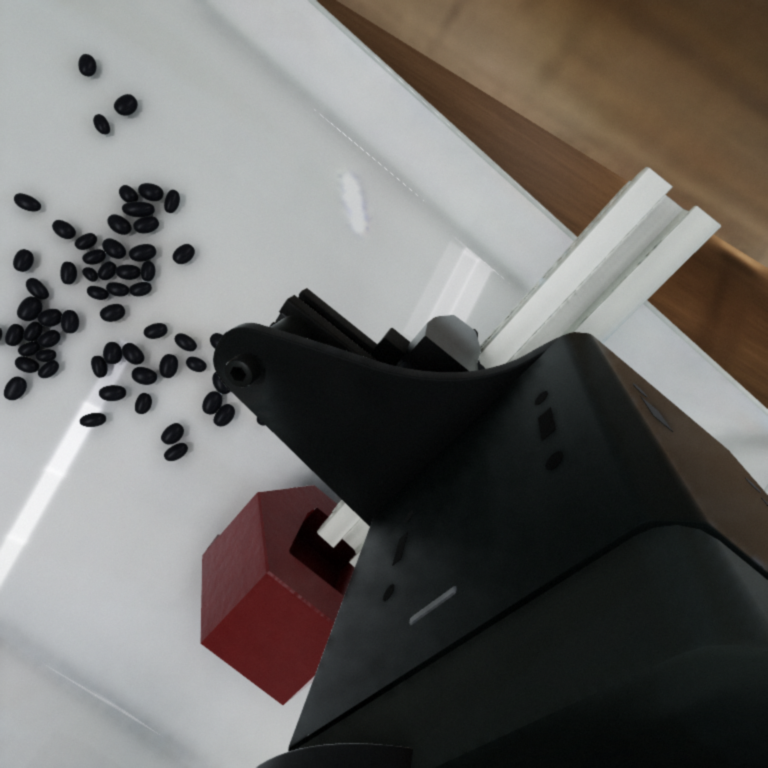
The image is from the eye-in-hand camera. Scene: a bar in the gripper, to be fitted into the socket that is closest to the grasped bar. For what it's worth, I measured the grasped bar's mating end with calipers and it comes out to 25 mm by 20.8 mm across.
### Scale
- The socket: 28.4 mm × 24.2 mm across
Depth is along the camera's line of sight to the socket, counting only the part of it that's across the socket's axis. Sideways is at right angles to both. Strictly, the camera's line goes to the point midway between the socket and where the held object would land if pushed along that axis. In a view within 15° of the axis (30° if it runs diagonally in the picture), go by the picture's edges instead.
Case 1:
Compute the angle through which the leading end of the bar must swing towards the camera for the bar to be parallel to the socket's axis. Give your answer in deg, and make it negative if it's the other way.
5
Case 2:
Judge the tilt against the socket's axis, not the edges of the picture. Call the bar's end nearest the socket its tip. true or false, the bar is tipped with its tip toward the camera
false
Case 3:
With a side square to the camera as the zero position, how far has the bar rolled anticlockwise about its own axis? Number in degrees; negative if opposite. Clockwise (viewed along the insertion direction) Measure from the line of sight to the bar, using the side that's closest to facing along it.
7
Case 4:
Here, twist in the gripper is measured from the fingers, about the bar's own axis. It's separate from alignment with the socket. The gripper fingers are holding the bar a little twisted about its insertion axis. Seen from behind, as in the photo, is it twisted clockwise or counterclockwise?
Clockwise
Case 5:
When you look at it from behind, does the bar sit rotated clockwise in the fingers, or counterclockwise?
clockwise
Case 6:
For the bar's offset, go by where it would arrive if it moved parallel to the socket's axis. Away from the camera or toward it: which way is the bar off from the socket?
away
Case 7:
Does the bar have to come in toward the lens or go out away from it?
in
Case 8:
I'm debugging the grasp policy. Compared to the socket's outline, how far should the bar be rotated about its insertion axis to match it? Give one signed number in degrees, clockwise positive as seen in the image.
-8°
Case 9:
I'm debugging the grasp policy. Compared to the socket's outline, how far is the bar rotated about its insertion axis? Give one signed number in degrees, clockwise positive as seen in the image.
8°
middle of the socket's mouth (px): [330, 548]
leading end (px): [354, 536]
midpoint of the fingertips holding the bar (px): [480, 391]
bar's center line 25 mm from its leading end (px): [403, 484]
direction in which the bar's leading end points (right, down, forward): [-0.61, 0.73, 0.31]
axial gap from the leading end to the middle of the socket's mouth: 8 mm
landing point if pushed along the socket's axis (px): [338, 551]
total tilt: 5°
